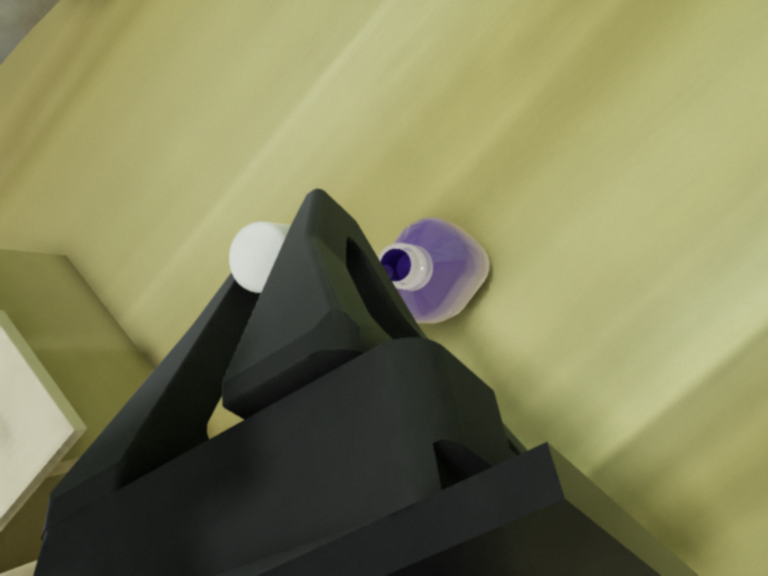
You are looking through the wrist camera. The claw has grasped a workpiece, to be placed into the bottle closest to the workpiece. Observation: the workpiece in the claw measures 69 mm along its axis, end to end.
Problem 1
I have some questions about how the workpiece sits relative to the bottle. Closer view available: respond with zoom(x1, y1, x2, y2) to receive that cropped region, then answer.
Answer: zoom(350, 230, 450, 330)
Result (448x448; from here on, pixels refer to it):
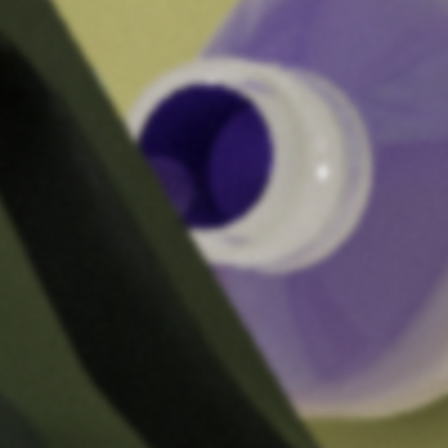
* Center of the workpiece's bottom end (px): [172, 191]
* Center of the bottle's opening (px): [203, 156]
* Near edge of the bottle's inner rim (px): [270, 167]
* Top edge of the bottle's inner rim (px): [214, 84]
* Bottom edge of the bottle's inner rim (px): [191, 228]
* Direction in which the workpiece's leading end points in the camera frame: [0.38, 0.03, 0.92]
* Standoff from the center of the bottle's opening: 0.5 mm
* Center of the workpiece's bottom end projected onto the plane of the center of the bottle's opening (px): [175, 191]
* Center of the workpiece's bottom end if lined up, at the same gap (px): [200, 156]
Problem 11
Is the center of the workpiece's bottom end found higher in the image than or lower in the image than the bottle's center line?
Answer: Lower
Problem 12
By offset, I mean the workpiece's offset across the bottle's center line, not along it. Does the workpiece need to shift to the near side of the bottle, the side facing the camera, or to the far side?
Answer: near
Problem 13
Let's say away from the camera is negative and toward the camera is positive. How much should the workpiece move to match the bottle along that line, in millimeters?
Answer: +1.5 mm
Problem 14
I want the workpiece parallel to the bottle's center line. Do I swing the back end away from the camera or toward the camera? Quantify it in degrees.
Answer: Can't tell exactly from this view: somewhere between 14.0 degrees toward and 31.0 degrees away. A closer look or another angle would help.
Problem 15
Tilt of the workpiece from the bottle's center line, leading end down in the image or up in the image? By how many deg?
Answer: Hard to tell from this view: probably between 31.0 degrees up and 14.0 degrees down. A closer look or another angle would help.
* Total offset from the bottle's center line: 2.9 mm
